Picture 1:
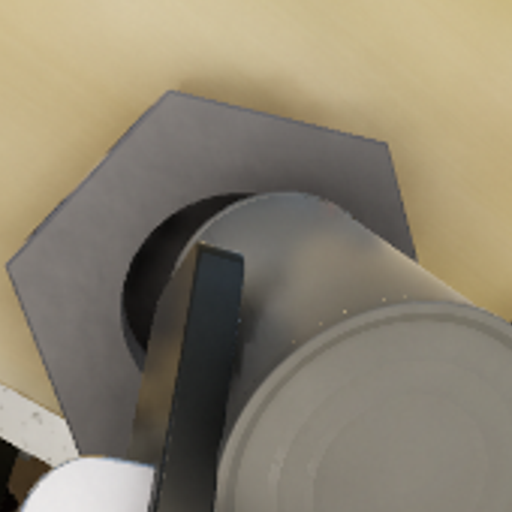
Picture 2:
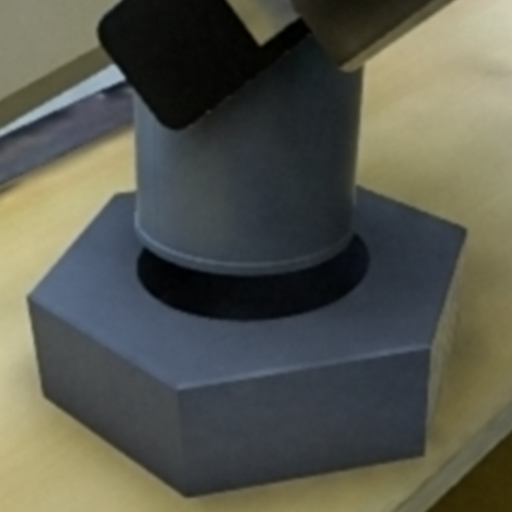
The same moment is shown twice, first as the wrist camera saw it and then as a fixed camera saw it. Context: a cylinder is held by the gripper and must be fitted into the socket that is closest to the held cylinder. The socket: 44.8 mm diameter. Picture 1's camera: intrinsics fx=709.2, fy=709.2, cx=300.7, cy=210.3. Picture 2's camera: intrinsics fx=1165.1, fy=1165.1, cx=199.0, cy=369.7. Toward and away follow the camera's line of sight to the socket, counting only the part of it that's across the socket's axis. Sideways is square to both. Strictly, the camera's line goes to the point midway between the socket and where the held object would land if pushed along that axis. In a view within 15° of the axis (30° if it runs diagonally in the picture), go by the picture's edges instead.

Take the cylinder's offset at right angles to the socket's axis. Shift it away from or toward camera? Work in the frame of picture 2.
Toward
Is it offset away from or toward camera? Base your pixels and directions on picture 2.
Away
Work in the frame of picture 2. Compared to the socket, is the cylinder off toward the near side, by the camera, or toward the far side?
Toward the far side, 8 mm.
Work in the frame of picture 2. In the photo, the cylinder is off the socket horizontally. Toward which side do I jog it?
The right side
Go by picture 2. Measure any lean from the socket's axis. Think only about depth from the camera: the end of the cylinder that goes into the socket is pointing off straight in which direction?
Toward the camera
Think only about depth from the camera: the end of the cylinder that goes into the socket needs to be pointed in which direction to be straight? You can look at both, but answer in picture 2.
Away from the camera
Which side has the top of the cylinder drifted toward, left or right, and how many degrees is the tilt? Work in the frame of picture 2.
Right, 4°
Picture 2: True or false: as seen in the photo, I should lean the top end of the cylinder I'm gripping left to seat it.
True
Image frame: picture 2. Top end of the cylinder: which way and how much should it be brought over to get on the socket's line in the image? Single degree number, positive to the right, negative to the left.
-4°
